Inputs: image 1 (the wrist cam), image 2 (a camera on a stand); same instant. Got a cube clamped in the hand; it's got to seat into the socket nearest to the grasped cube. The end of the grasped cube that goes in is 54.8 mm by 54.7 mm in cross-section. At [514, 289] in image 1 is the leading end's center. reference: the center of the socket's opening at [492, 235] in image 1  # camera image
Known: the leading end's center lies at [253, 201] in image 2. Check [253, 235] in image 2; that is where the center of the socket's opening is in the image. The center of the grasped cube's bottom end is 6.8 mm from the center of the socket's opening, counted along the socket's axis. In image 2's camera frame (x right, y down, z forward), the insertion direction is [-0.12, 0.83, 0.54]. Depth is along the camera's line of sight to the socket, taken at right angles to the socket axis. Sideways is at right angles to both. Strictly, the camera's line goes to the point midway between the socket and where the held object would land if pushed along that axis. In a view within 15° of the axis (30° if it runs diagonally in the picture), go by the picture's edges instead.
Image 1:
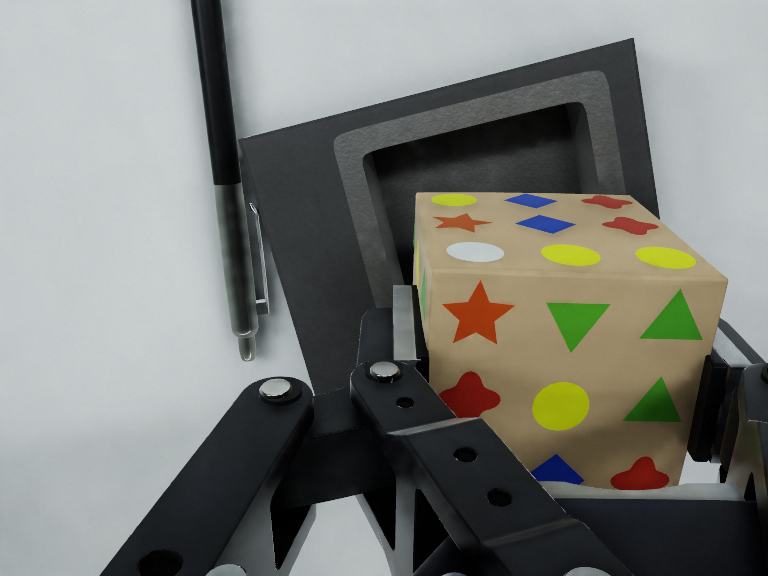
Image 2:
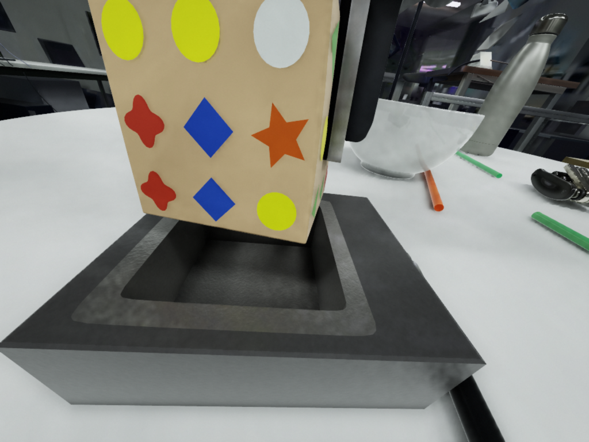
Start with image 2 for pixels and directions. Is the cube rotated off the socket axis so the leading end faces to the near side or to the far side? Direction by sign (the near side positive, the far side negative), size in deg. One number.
+8

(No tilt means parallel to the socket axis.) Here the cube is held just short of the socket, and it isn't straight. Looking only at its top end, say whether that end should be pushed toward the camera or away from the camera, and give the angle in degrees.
Toward the camera, 8°

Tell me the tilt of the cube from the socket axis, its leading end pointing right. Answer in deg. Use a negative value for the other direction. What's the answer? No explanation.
+1

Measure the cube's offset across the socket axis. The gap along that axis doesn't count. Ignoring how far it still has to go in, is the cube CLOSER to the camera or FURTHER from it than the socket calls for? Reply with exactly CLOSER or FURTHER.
FURTHER

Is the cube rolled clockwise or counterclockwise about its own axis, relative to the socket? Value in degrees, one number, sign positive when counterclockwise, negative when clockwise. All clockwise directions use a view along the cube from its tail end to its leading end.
-15

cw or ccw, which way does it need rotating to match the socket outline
ccw
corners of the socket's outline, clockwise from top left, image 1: [359, 153], [584, 97], [620, 313], [411, 356]
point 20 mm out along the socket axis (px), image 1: [499, 252]
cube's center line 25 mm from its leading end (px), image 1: [531, 333]
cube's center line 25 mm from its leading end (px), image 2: [253, 136]
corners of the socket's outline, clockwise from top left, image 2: [201, 193], [320, 205], [348, 311], [113, 299]
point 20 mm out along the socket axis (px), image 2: [254, 186]
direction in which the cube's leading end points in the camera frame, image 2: [-0.09, 0.90, 0.43]
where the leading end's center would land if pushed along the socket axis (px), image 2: [253, 215]
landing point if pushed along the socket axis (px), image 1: [511, 282]
